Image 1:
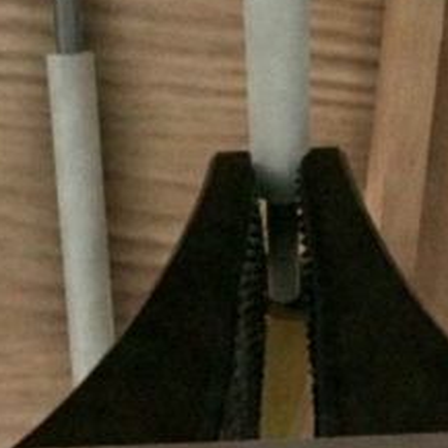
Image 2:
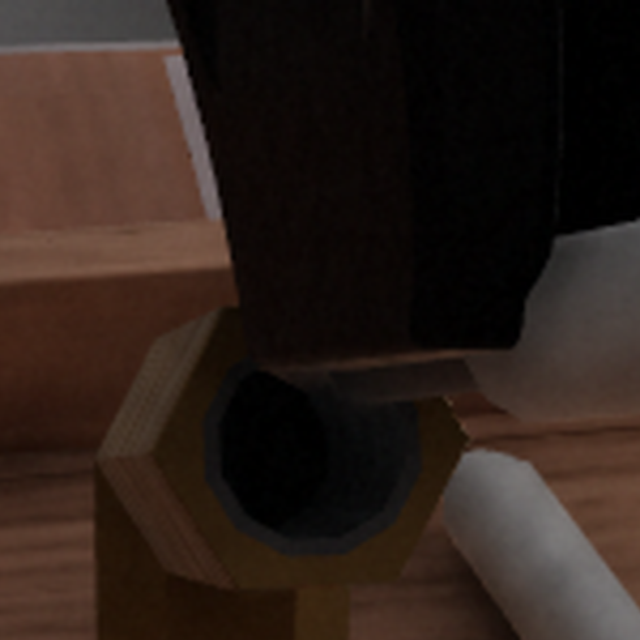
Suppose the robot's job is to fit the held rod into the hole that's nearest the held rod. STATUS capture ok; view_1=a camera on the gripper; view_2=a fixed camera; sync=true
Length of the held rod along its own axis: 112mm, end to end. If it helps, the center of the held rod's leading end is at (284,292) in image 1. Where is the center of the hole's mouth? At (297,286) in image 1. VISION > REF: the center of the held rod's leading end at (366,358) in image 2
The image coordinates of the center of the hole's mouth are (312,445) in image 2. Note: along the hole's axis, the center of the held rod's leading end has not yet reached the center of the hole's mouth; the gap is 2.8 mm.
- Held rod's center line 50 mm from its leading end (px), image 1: (277,18)
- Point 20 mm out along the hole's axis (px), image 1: (325,194)
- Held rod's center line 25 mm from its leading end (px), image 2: (567,330)
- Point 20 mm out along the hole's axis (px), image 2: (370,440)
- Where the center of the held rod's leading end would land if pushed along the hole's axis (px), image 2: (358,360)
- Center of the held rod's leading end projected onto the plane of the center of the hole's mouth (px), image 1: (280,304)
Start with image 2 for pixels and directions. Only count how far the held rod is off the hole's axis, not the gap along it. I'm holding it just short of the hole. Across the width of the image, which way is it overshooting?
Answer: To the right.
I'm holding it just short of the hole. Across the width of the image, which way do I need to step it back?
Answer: To the left.
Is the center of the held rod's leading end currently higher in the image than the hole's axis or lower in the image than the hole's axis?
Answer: Higher
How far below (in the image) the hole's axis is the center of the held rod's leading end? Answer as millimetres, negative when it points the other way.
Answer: -4.5
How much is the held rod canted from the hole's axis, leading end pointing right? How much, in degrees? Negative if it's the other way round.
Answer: -12.4
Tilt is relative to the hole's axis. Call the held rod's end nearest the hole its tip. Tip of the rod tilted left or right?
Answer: Left
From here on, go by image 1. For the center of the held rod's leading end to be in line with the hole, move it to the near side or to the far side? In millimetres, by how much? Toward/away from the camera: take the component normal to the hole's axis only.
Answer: Far side, 4.9 mm
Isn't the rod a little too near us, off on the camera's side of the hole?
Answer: Yes
